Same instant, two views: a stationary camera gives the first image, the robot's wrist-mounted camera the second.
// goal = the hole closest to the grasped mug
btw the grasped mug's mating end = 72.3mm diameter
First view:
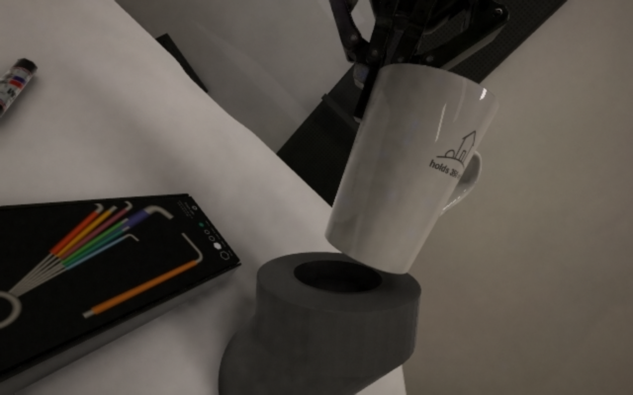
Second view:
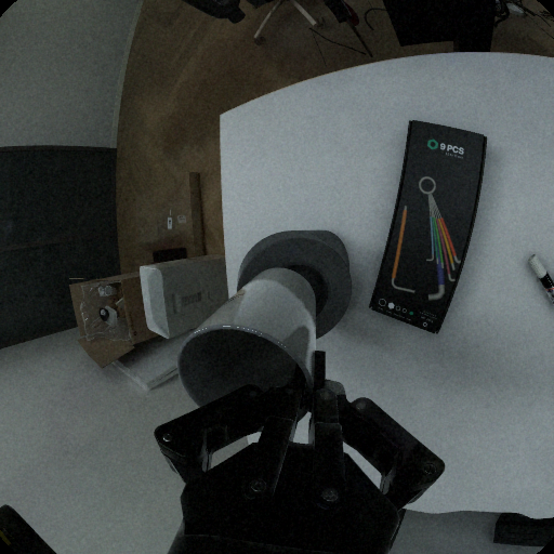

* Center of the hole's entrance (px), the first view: (337, 273)
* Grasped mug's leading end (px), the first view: (365, 249)
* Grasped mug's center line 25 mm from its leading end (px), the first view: (377, 220)
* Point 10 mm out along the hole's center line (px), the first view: (338, 262)
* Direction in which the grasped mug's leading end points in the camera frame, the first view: [-0.36, 0.92, 0.16]
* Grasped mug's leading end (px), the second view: (280, 301)
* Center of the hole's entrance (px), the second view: (296, 296)
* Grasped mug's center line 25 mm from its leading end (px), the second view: (275, 312)
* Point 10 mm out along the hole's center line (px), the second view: (298, 300)
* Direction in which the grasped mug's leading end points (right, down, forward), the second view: [0.19, -0.32, 0.93]
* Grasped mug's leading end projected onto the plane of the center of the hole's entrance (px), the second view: (277, 291)
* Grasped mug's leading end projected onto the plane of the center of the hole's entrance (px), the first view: (362, 280)
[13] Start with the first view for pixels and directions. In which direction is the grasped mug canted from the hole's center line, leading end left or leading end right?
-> Left
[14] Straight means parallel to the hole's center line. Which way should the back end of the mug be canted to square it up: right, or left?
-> It should be canted left.
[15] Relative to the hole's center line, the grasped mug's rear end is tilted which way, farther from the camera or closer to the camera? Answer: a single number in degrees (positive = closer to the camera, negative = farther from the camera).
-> 3
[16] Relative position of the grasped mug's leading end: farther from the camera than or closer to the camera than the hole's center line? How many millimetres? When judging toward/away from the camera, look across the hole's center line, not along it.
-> 8.1 mm closer
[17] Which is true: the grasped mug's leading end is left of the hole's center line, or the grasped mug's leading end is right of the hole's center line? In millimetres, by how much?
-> 20.7 mm right
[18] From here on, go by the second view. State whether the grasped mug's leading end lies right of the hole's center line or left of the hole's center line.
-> Left
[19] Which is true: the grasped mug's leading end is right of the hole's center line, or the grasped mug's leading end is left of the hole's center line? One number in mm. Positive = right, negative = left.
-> -17.4
